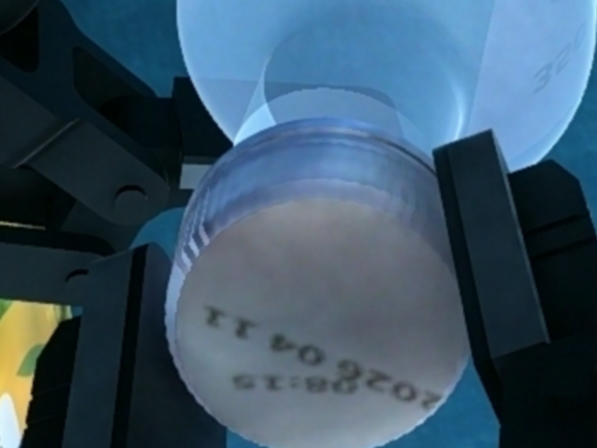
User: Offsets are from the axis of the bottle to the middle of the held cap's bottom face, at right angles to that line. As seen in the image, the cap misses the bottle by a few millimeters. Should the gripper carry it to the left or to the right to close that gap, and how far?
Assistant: To the left, 1.7 mm

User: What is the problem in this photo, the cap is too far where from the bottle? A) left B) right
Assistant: B

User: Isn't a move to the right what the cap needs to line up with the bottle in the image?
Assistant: No

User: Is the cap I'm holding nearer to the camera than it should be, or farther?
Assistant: It's farther than it should be.

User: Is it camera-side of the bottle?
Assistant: No.

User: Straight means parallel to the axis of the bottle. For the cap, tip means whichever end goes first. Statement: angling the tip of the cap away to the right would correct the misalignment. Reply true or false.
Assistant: true

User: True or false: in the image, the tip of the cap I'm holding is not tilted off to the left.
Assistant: False

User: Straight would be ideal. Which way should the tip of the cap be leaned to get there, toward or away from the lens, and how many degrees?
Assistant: Toward the lens, 15°

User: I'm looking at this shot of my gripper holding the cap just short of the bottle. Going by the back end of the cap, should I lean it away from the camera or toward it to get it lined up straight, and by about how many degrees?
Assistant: Away from the camera, 15°

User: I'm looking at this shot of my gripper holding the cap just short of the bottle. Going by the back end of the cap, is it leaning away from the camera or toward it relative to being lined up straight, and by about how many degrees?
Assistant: Toward the camera, 15°
